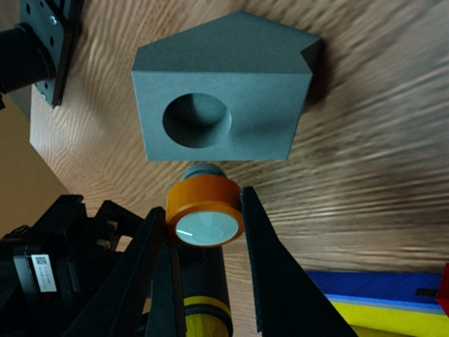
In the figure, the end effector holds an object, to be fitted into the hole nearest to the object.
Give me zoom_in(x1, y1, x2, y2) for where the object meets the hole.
zoom_in(120, 20, 340, 240)
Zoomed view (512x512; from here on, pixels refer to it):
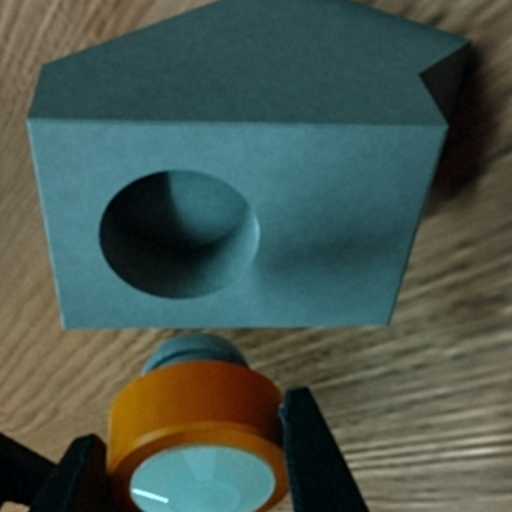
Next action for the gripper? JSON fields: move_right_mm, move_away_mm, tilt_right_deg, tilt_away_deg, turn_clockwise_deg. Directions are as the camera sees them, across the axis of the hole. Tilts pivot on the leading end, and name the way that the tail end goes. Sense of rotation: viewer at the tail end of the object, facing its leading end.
{"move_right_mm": -2.4, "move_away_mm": -10.2, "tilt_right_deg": -1, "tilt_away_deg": 0, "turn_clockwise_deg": 0}
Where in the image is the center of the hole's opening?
(179,239)
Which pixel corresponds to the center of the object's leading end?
(196,364)
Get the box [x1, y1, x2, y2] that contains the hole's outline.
[98, 169, 258, 299]
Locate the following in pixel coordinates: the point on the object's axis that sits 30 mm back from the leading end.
(204,500)
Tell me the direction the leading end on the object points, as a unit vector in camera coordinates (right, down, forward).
[-0.09, -0.72, 0.69]
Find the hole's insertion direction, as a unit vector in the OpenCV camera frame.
[-0.08, -0.71, 0.69]
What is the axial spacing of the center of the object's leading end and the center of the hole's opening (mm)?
26.1 mm
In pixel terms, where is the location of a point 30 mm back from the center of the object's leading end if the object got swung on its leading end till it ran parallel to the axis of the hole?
(202,499)
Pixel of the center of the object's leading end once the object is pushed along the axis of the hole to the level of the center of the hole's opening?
(192,277)
